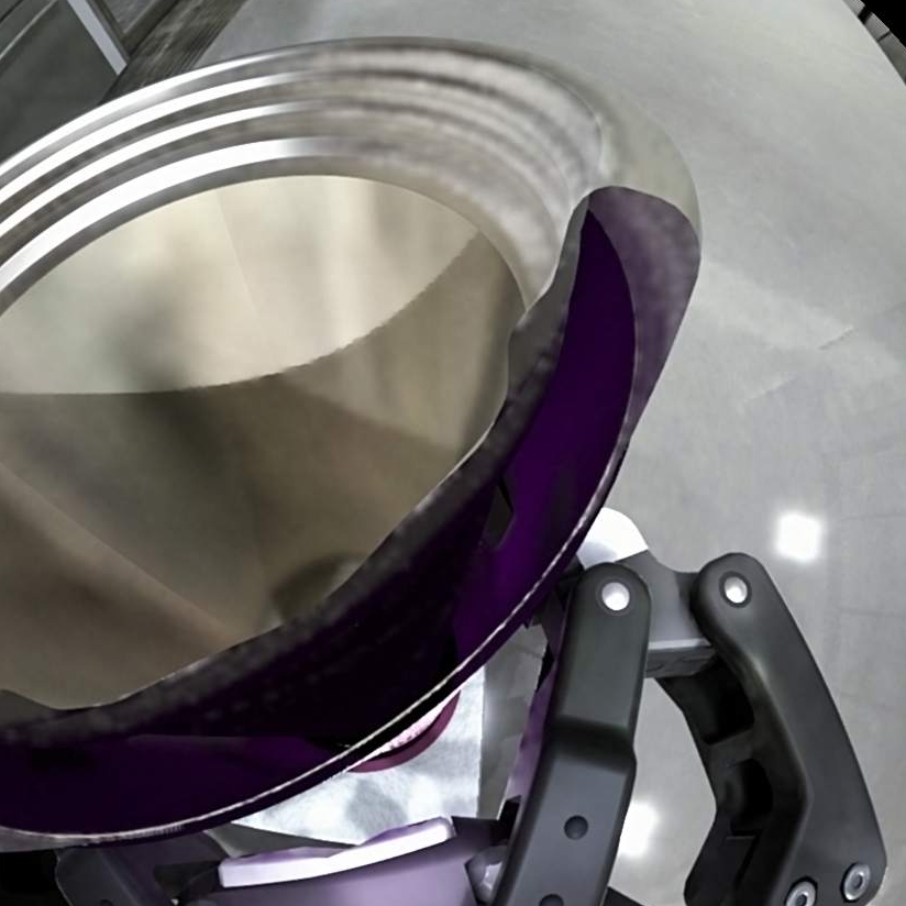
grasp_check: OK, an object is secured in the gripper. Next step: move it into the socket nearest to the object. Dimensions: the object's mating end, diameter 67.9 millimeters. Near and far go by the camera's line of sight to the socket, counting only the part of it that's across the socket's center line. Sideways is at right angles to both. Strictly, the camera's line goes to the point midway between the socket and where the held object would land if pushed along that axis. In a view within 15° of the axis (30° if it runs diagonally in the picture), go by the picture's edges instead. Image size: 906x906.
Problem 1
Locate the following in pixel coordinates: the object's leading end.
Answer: (357, 657)
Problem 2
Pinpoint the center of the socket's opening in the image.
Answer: (360, 673)
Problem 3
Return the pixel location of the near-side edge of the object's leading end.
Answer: (402, 743)
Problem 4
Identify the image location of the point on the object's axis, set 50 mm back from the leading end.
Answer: (327, 616)
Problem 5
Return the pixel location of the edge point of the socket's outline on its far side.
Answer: (325, 601)
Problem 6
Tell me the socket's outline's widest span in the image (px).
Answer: 177 px
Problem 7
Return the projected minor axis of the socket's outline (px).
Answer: 167 px
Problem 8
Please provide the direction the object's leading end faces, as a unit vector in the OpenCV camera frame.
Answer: [0.13, 0.48, 0.87]
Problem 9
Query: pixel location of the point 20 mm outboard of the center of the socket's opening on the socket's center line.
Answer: (353, 659)
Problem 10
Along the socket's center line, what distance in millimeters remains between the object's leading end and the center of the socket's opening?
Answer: 28.4 mm
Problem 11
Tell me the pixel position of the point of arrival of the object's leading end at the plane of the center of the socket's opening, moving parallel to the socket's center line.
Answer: (367, 677)
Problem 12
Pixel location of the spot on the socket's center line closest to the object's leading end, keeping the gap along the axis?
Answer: (350, 652)
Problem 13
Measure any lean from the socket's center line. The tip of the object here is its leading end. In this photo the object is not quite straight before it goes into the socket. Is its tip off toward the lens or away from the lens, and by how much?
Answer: Away from the lens, 3.8°
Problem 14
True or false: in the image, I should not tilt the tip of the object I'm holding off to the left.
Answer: False
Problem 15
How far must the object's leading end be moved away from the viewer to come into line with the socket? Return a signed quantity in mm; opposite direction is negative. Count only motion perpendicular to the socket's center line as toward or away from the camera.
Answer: 2.9
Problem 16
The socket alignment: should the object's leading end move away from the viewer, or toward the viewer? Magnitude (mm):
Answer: away, 2.9 mm
